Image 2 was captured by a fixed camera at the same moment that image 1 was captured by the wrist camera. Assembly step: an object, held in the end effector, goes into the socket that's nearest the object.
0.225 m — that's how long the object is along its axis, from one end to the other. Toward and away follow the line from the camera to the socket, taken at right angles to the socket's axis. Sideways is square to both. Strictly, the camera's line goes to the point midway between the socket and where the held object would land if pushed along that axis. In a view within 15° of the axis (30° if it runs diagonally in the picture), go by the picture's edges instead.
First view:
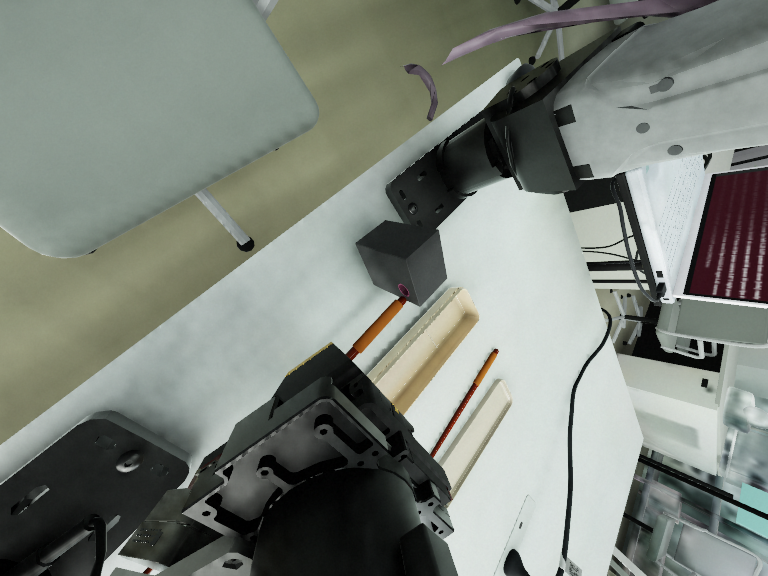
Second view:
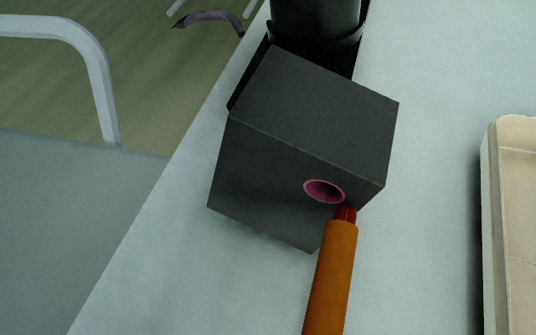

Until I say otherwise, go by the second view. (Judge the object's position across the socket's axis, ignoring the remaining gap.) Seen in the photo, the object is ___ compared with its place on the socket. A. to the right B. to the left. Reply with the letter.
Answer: A
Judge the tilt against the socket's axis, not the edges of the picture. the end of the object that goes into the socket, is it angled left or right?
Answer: left
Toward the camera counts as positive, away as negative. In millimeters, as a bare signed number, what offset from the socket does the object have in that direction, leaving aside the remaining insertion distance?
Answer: -3.5
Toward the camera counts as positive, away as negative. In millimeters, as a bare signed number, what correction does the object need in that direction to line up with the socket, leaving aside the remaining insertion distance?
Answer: 3.5
